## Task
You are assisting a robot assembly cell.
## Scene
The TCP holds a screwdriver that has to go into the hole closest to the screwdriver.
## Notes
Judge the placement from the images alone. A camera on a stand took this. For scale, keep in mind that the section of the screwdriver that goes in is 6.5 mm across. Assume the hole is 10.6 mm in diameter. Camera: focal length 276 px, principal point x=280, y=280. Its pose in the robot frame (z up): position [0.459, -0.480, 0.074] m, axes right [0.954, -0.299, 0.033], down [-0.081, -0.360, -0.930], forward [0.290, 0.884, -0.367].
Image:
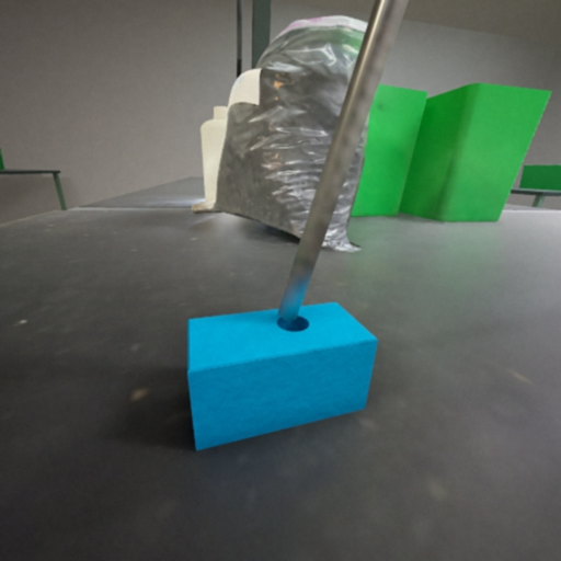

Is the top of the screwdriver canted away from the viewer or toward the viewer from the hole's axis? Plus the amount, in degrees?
4° toward
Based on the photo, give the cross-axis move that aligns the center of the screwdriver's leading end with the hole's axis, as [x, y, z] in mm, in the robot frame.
[0.9, -3.6, 0.0]
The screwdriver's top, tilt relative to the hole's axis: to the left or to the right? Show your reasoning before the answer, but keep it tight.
Leading end at x=286, y=315
50 mm back along its center line: x=339, y=158
If it were straight, that would be at x=294, y=151
The difference has a component of 44.2 px to the right
At about 3.82 px/mm, that's 44.2 / 3.82 = 11.6 mm
Its top leans asin(11.6 / 50) = 13° that way, so its leading end points to the left
Answer: right
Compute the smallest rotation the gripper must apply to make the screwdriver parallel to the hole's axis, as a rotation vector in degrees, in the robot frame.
[-9, -11, 0]
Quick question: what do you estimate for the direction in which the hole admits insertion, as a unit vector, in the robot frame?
[0.00, 0.00, -1.00]
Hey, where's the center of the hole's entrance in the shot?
x=293, y=322
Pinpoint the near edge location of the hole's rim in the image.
x=292, y=331
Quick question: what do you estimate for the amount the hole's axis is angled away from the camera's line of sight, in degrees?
60
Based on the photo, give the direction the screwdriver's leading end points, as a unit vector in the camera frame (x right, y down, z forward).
[-0.26, 0.86, 0.43]
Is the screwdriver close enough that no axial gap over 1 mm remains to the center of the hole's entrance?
yes
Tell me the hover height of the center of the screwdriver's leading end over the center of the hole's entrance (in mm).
0.8
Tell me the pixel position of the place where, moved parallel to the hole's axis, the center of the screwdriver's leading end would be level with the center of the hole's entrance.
x=286, y=318
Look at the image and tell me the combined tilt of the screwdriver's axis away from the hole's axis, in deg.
14
